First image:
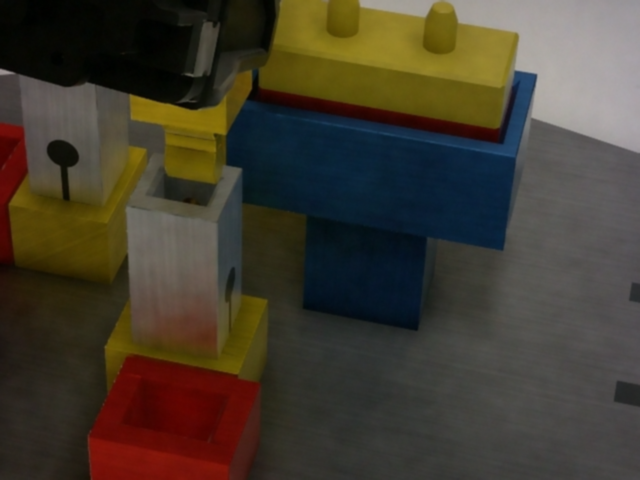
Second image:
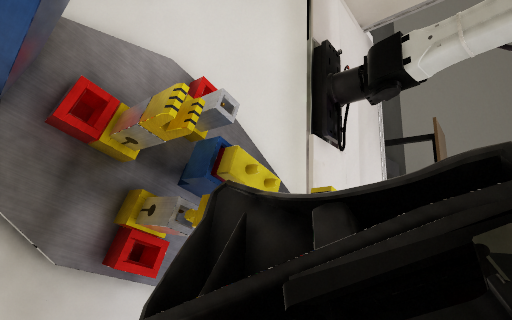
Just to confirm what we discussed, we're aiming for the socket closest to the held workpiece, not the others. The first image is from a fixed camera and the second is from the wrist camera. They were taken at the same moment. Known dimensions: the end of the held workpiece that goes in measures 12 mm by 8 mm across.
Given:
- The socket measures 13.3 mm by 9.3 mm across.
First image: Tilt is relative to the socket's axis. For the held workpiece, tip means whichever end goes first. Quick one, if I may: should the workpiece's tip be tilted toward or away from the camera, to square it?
Away
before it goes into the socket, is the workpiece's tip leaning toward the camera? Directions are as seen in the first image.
yes
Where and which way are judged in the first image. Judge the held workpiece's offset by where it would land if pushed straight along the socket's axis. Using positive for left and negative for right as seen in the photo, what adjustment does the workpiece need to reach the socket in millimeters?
+2.3 mm
